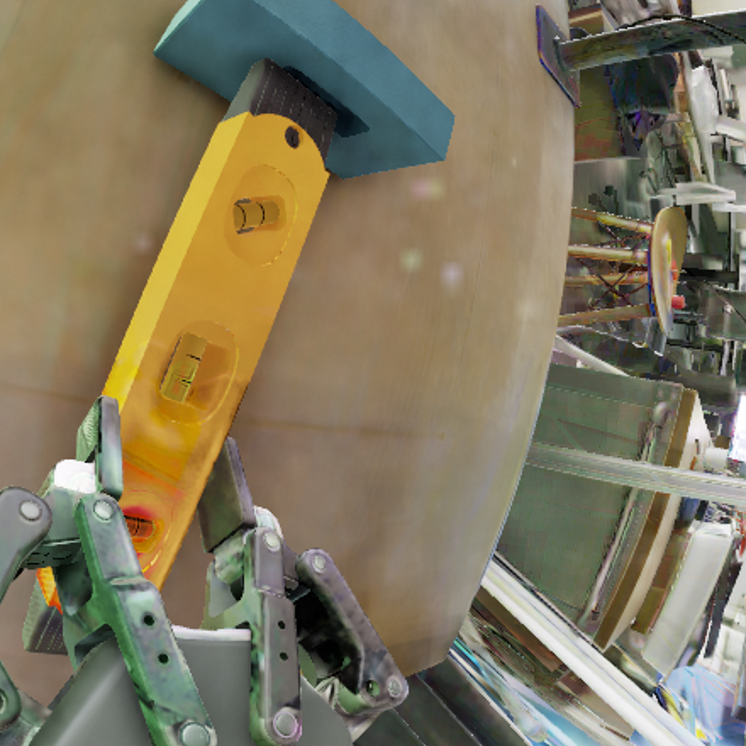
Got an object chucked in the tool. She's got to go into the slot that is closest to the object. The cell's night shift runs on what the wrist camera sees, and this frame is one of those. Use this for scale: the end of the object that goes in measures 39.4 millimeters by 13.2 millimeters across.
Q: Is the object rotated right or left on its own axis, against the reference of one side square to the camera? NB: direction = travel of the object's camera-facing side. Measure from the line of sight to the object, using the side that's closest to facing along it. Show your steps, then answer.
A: Across its leading end, its midline runs from (260, 58) to (331, 116)
Square to the camera, that would run from (251, 69) to (343, 108)
So it's rolled about 29° right
Answer: right

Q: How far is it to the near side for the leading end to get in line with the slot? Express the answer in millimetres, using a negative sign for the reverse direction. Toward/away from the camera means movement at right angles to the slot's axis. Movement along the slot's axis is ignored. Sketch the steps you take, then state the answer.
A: Leading end at (297, 88), slot at (319, 103)
Gap along the axis ≈ 0.1 mm
Pushed straight in, it lands at (297, 88)
Its miss has a component of 6.2 px to the near side
Scale that way ≈ 1.34 px/mm
Offset = 6.2 / 1.34 = 4.6 mm
Answer: -4.6

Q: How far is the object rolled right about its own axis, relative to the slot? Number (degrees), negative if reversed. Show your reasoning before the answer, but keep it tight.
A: Across its leading end, its midline runs from (260, 58) to (331, 116)
Matched to the slot, that would run from (258, 60) to (333, 115)
So it's rolled about 4° right
Answer: 4

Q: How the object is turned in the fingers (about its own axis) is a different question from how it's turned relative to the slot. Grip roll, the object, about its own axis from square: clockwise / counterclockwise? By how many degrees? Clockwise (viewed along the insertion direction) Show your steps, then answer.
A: Across its leading end, its midline runs from (260, 58) to (331, 116)
Square in the fingers, that would run from (257, 60) to (334, 115)
So it's rolled about 5° clockwise
Answer: 5° clockwise

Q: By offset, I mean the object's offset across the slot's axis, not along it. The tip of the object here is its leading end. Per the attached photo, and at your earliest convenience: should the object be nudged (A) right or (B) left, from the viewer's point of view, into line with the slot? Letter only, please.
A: A

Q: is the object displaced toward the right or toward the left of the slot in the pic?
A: toward the left
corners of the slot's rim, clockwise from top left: (263, 79), (289, 63), (373, 129), (343, 138)
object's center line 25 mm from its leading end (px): (276, 138)
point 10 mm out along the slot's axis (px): (311, 122)
